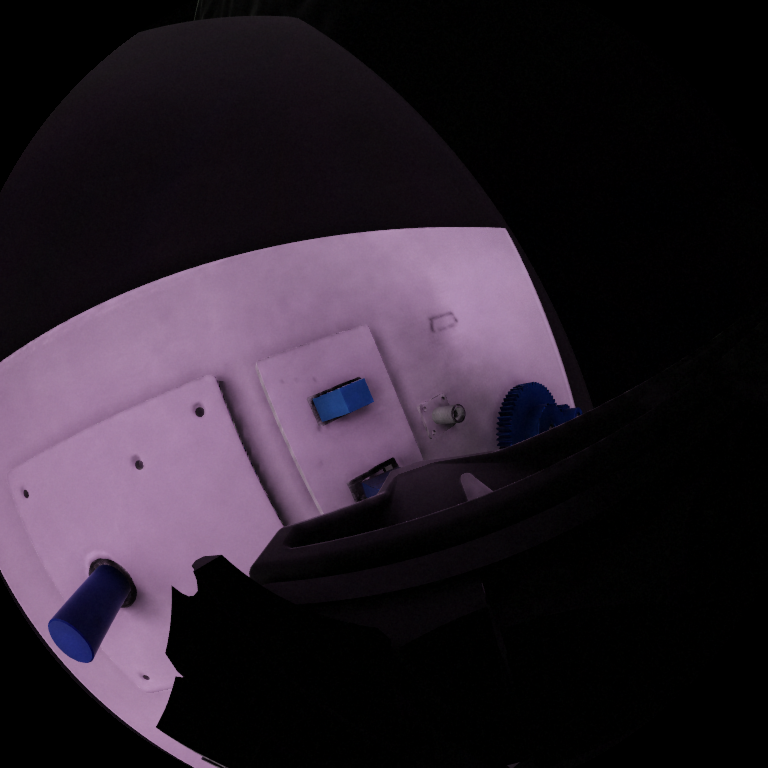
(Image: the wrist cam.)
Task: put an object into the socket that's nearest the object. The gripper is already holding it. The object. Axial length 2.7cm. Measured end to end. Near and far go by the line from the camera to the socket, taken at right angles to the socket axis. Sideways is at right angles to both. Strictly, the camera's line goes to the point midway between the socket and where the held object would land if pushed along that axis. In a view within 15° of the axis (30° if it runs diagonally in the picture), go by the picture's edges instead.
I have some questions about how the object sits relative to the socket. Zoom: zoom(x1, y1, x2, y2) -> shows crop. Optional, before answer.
zoom(330, 440, 430, 540)
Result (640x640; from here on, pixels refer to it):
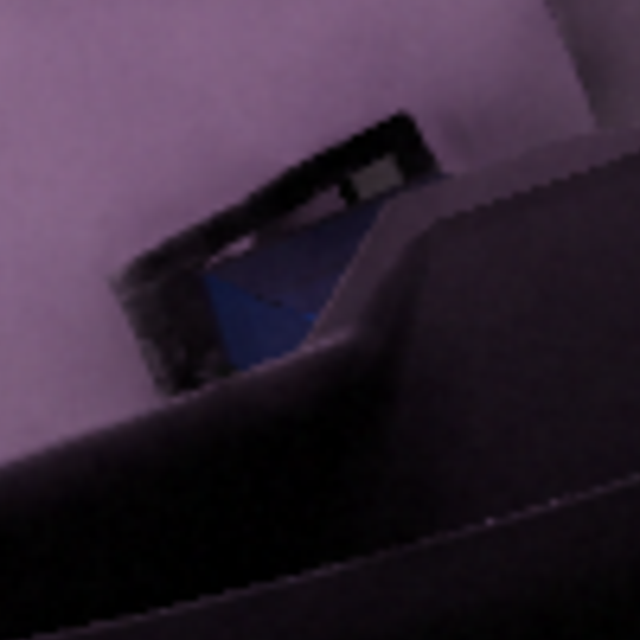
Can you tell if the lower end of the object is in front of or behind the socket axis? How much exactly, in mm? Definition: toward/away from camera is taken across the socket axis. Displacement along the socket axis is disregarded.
Behind, 0.1 mm
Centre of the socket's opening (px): (308,286)
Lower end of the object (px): (334,285)
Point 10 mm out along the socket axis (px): (384,312)
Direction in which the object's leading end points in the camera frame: [-0.49, 0.14, 0.86]
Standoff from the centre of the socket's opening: 3.0 mm
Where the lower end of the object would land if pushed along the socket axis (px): (313,278)
